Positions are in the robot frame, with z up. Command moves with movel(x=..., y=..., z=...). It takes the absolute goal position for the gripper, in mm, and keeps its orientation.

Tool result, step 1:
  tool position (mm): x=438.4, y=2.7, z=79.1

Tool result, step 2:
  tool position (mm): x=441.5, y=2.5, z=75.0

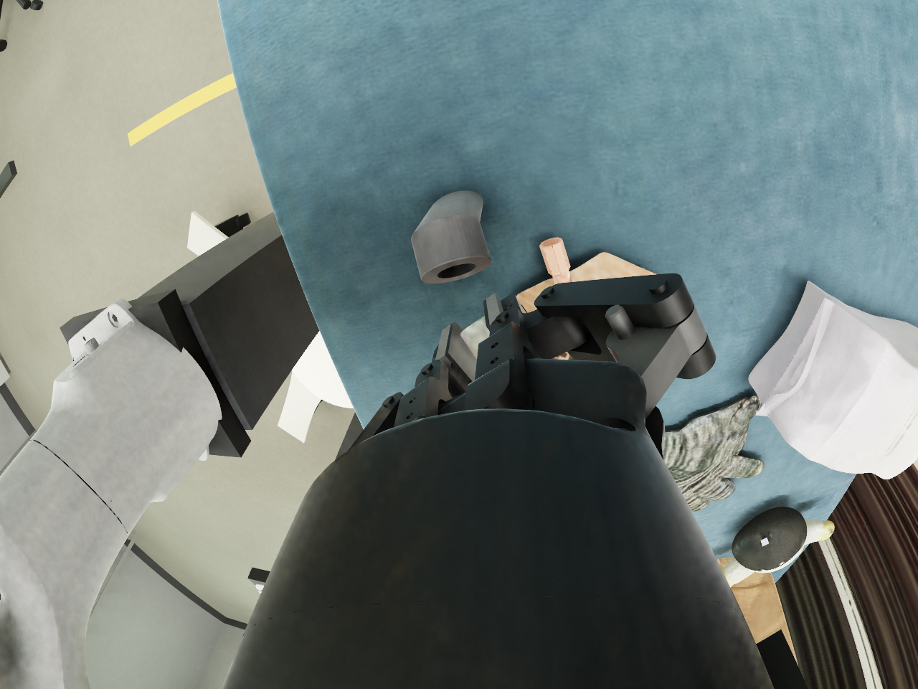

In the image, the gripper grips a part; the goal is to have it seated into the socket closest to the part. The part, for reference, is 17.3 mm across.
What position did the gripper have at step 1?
x=438.4, y=2.7, z=79.1
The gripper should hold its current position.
movel(x=441.5, y=2.5, z=75.0)
